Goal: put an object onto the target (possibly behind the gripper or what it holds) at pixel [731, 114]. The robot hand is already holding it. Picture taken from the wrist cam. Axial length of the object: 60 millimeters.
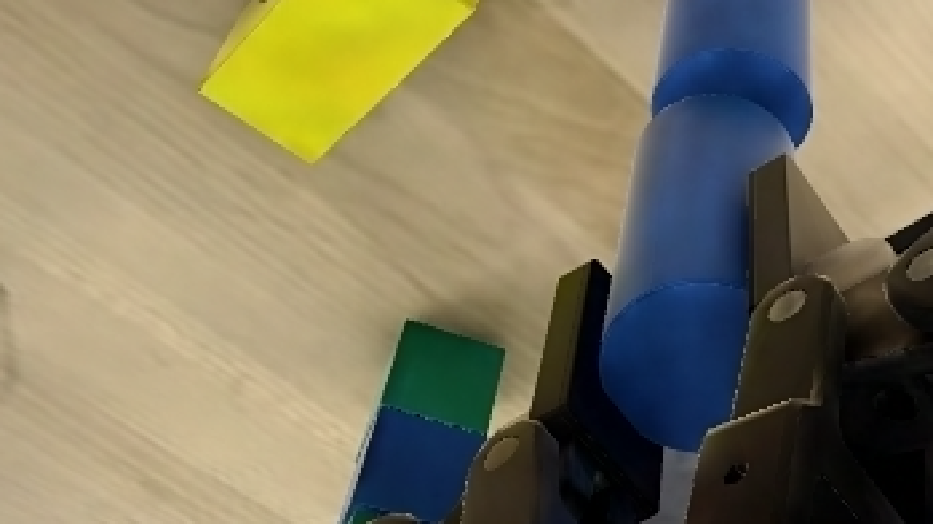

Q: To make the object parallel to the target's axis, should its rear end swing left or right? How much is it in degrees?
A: left, 1 degree
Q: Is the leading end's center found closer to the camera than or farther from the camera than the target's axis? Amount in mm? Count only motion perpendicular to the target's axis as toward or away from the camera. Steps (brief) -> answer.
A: Leading end at (715, 167), target at (731, 114)
Gap along the axis ≈ 8.9 mm
Pushed straight on, it lands at (717, 135)
Its miss has a component of 22.1 px farther from the camera
Scale that way ≈ 4.23 px/mm
Offset = 22.1 / 4.23 = 5.2 mm
Answer: farther, 5.2 mm
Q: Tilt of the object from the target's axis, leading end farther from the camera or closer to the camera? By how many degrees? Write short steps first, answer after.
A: If it were straight, the object would be seen about 41° from end-on
It's seen about 28° from end-on
Its rear end leans 41 - 28 = 13° closer to the camera, so its leading end points farther from the camera
Answer: farther, 13 degrees
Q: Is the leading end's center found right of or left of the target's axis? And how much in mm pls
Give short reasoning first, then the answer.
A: Leading end at (715, 167), target at (731, 114)
Gap along the axis ≈ 8.9 mm
Pushed straight on, it lands at (717, 135)
Its miss has a component of 12.3 px left
Scale that way ≈ 5.49 px/mm
Offset = 12.3 / 5.49 = 2.2 mm
Answer: left, 2.2 mm
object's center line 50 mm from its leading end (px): (706, 330)
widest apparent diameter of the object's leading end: 165 px
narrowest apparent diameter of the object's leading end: 145 px
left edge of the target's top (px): (649, 108)
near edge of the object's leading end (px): (720, 92)
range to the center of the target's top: 23.8 cm
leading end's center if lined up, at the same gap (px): (729, 146)
